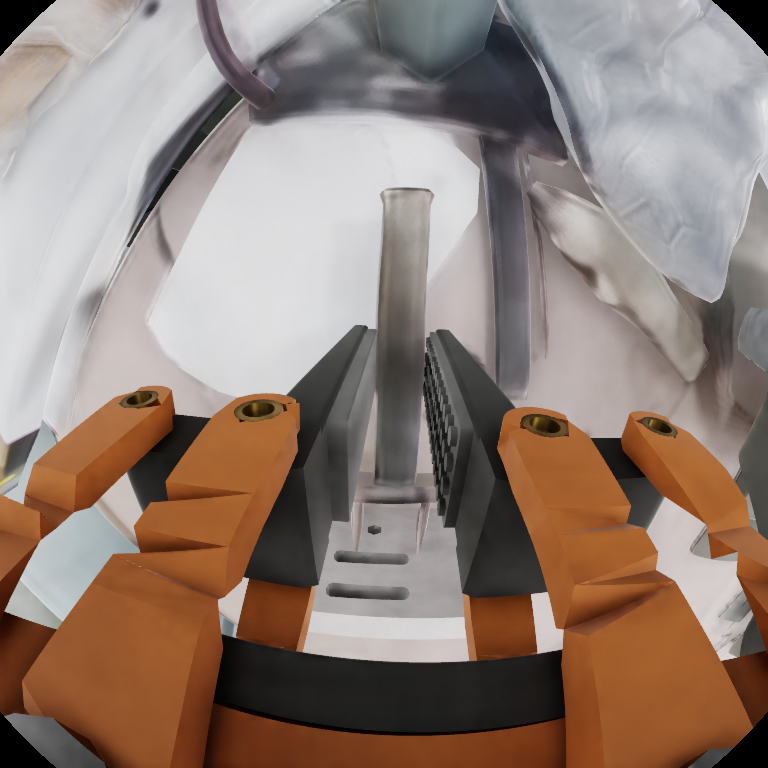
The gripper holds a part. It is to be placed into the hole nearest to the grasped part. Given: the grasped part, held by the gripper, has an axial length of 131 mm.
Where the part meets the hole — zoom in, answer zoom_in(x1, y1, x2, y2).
zoom_in(220, 230, 580, 590)
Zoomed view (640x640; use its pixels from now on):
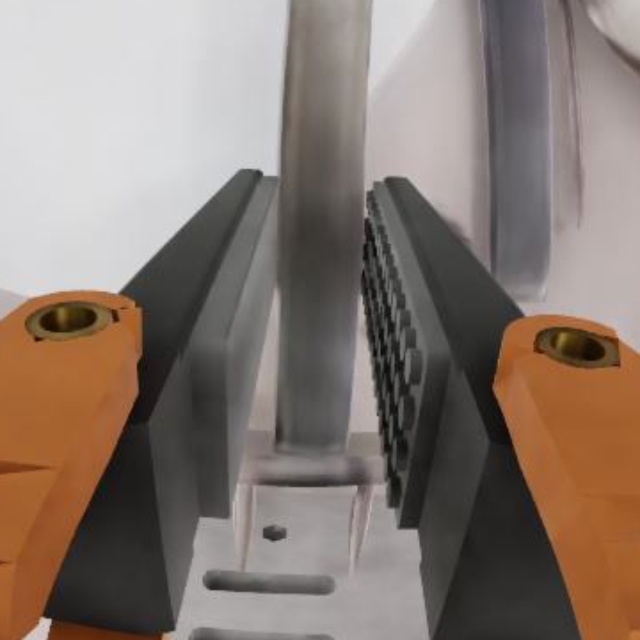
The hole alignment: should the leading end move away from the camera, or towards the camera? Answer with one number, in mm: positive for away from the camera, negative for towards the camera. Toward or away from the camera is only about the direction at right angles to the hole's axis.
0.6
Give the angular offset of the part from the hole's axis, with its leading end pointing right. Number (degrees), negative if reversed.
-1
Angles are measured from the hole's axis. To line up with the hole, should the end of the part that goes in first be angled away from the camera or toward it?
away
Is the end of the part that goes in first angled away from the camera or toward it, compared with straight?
toward
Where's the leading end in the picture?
(296, 573)
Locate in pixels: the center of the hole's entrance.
(268, 583)
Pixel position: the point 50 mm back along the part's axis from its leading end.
(307, 366)
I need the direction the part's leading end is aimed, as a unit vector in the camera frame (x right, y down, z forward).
[-0.04, 0.98, 0.20]
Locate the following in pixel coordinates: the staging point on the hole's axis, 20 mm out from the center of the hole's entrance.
(268, 516)
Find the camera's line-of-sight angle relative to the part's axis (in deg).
50 degrees
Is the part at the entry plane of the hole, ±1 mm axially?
No
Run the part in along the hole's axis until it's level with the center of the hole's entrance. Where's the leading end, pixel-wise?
(296, 586)
